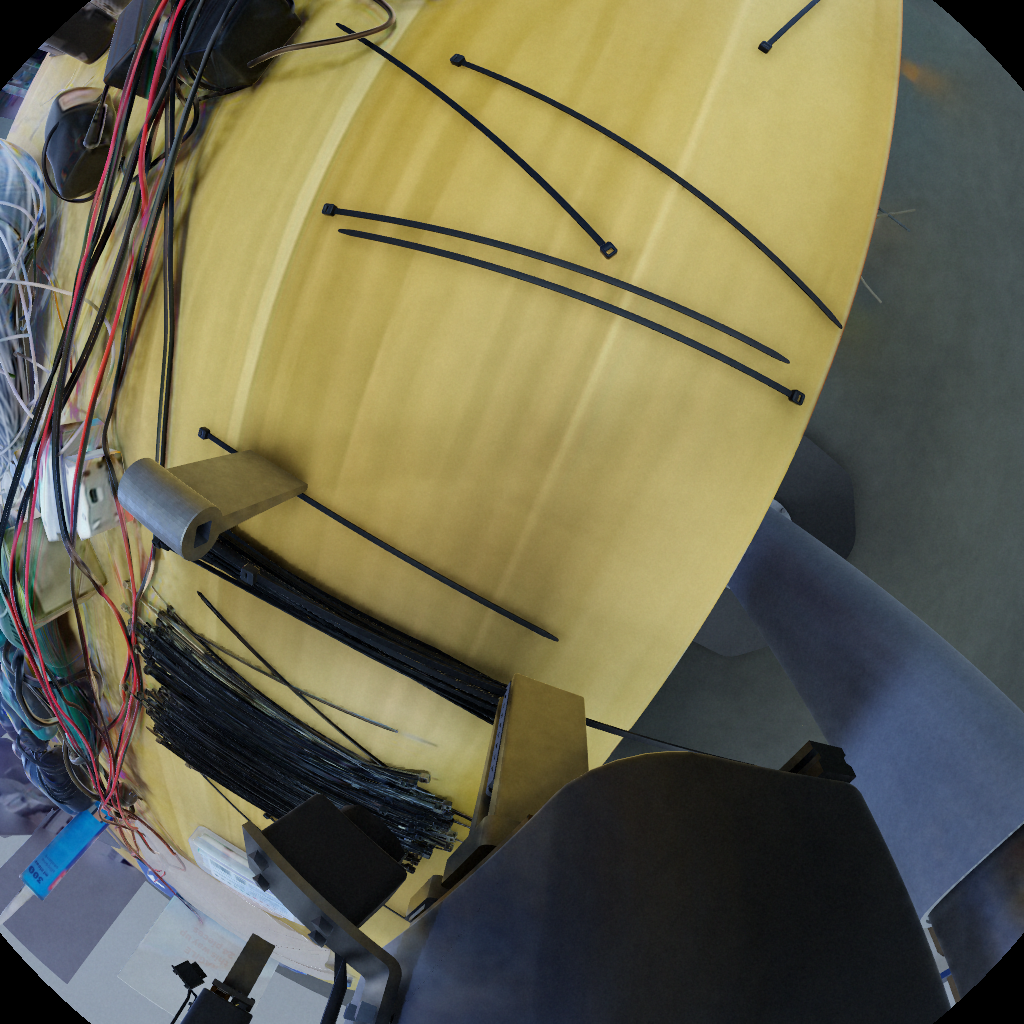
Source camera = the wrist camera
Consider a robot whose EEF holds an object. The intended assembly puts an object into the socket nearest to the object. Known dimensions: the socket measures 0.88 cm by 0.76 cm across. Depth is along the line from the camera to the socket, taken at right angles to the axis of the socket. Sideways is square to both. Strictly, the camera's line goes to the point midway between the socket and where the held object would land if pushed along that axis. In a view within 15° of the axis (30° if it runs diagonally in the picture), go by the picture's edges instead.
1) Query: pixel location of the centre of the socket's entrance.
(202, 534)
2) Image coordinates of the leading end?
(243, 570)
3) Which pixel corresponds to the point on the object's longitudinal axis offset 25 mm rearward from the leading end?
(306, 605)
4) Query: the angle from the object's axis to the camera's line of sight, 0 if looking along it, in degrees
64.3
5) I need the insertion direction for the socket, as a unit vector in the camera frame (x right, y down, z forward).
[-0.88, -0.47, -0.01]
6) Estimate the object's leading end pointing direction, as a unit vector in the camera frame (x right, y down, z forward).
[-0.92, -0.40, -0.03]
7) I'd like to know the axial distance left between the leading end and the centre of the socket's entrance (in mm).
17.8
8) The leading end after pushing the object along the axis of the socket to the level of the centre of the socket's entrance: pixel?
(206, 543)
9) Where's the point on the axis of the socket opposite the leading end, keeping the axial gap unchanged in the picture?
(240, 561)
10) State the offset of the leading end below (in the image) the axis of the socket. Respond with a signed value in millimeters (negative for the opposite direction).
1.8
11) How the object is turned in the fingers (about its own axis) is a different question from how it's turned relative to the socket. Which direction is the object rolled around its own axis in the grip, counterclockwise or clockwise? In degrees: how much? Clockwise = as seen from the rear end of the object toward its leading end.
Unclear from this view: somewhere between 25.0 deg clockwise and 5.0 deg counterclockwise. A closer look or another angle would help.
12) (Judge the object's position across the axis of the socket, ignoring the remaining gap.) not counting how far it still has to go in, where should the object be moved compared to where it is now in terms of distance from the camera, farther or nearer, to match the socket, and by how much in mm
nearer, 5.3 mm
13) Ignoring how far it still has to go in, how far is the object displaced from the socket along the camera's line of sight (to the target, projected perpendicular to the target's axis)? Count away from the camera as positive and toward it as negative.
+5.3 mm
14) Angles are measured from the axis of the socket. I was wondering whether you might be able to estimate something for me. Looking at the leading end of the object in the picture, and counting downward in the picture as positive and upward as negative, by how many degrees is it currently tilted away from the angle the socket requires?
+4.7°
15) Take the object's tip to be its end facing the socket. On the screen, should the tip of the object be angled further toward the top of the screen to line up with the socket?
Yes
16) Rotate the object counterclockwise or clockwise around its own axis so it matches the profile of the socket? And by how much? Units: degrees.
Hard to tell from this view: probably between 21.0 deg clockwise and 9.0 deg counterclockwise. A closer look or another angle would help.
